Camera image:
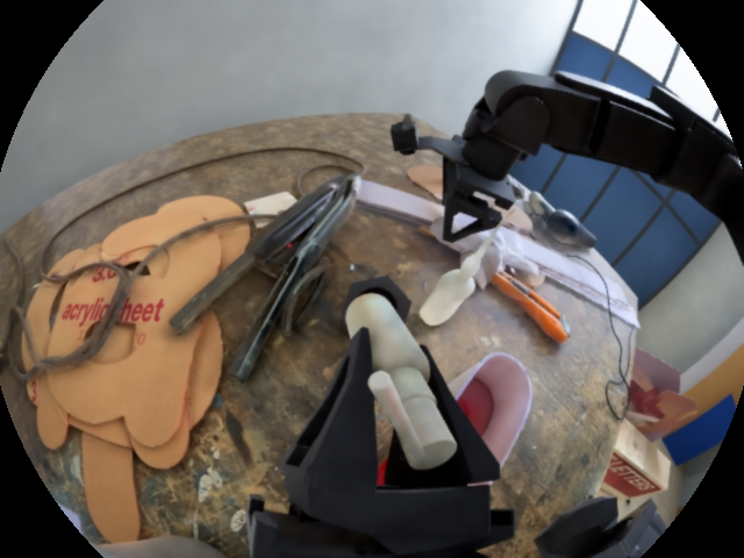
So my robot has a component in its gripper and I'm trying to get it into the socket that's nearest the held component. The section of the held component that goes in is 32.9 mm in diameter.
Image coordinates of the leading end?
[369, 314]

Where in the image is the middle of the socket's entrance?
[376, 310]

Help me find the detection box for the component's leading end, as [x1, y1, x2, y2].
[345, 292, 392, 335]

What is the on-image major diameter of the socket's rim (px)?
46

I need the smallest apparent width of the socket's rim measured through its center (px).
45

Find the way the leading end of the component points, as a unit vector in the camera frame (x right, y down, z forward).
[-0.19, -0.29, 0.94]

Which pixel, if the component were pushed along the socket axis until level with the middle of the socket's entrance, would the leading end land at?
[368, 312]

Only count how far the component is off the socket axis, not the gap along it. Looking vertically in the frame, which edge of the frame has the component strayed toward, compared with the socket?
The bottom edge

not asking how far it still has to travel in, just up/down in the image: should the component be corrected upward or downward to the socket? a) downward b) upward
b

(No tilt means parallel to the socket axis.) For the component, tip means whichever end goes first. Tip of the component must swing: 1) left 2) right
2

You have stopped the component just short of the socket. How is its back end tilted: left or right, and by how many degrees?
Right, 8°

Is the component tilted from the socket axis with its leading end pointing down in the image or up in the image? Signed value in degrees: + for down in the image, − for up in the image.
-17

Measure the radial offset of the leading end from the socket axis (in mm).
6.3
